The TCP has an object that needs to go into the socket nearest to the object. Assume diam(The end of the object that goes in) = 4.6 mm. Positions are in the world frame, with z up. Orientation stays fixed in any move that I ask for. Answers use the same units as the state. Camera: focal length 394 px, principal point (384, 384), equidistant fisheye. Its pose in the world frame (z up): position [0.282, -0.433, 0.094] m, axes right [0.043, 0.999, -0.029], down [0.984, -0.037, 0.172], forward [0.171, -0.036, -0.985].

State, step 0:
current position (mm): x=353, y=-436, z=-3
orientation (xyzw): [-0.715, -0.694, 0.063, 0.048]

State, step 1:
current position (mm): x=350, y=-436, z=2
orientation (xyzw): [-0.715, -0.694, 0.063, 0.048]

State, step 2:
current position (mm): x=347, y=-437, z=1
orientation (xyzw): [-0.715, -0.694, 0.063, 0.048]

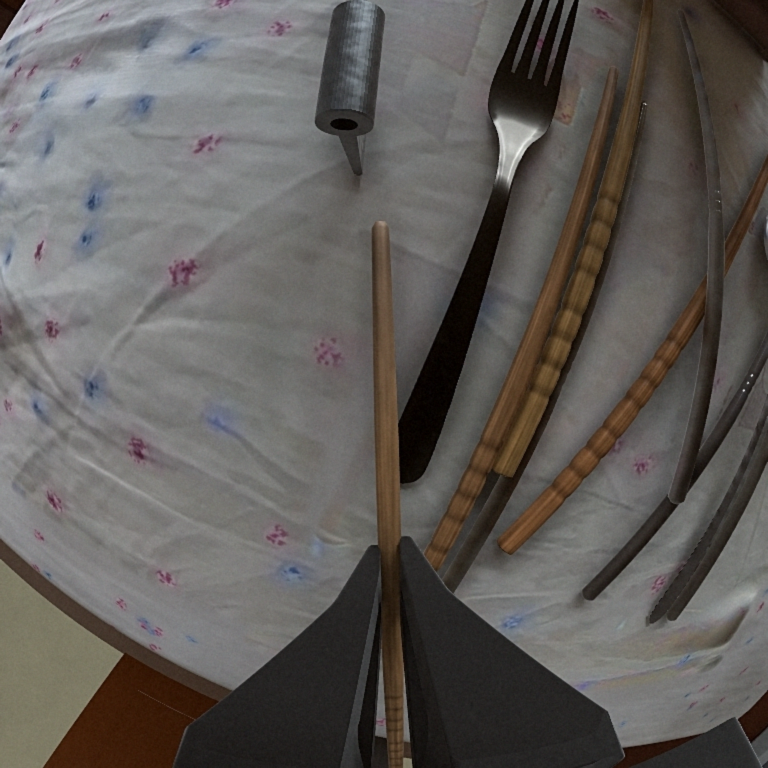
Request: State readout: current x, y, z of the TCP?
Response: x=347, y=-437, z=1
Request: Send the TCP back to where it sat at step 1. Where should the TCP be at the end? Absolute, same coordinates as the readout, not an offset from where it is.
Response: x=350, y=-436, z=2
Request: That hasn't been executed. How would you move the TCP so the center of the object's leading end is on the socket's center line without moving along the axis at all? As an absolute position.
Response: x=346, y=-447, z=4
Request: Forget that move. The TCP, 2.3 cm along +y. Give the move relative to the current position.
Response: x=0, y=23, z=0
